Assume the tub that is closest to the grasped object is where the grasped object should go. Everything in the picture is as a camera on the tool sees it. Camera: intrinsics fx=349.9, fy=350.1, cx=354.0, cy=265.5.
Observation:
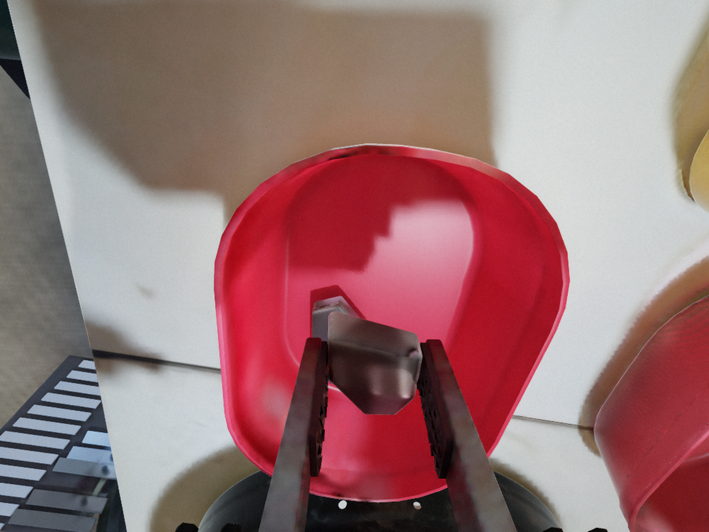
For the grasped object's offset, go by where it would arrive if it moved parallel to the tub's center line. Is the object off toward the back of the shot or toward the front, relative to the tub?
Toward the front

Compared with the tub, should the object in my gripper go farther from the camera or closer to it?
It should go farther from the camera.

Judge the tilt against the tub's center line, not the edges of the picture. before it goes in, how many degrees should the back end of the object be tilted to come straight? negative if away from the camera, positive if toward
+10°

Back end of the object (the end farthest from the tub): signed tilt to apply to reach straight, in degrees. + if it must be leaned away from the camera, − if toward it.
-10°
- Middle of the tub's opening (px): x=373, y=377
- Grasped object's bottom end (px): x=372, y=355
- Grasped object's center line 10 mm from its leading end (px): x=373, y=378
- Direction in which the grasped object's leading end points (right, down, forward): [0.02, -0.62, 0.78]

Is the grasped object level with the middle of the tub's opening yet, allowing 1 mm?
No
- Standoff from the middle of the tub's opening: 1.07 cm
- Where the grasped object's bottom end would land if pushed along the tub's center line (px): x=372, y=336
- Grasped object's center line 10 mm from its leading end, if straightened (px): x=373, y=374
